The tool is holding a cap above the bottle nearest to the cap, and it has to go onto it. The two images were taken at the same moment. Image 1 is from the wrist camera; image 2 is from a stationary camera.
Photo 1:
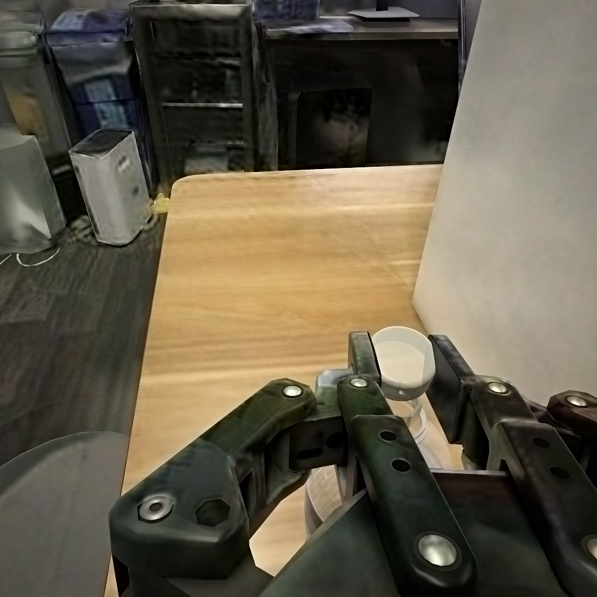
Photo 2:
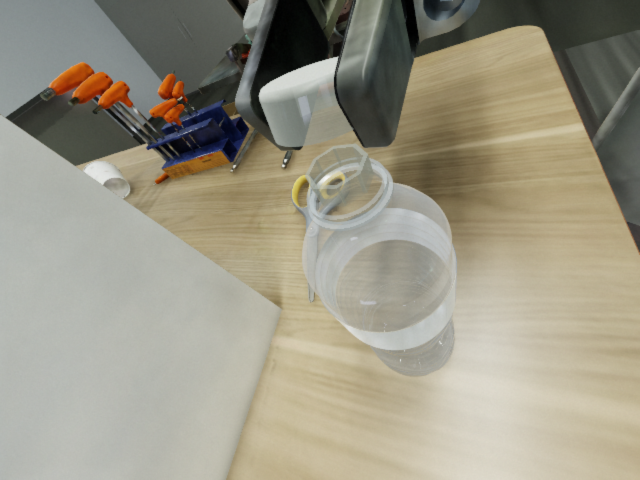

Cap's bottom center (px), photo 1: x=396, y=369
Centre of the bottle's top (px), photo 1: x=396, y=396
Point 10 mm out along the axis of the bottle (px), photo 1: x=400, y=379
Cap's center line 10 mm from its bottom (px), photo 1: x=401, y=355
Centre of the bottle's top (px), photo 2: x=335, y=165
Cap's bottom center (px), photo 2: x=321, y=123
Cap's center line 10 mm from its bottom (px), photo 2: x=309, y=79
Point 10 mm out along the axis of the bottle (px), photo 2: x=322, y=137
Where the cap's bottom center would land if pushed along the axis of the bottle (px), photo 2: x=340, y=167
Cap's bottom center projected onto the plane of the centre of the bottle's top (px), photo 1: x=390, y=395

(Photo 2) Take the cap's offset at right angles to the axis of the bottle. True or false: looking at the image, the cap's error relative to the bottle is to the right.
True

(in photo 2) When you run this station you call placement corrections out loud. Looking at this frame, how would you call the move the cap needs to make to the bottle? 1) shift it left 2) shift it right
1

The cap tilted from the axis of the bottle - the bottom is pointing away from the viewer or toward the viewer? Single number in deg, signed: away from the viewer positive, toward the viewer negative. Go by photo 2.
-9.9

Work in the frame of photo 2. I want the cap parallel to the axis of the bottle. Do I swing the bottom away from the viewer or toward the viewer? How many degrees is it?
Away, 9.9°

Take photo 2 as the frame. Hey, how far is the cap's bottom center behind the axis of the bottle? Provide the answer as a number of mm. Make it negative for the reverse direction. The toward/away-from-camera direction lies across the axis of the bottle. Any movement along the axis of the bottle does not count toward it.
-2

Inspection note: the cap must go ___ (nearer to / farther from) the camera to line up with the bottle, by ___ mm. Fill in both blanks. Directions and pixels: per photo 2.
Farther from, 2 mm

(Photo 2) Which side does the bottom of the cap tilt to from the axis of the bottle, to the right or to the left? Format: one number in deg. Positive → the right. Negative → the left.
-8.9

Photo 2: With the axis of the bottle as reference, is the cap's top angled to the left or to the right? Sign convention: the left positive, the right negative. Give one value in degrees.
-8.9
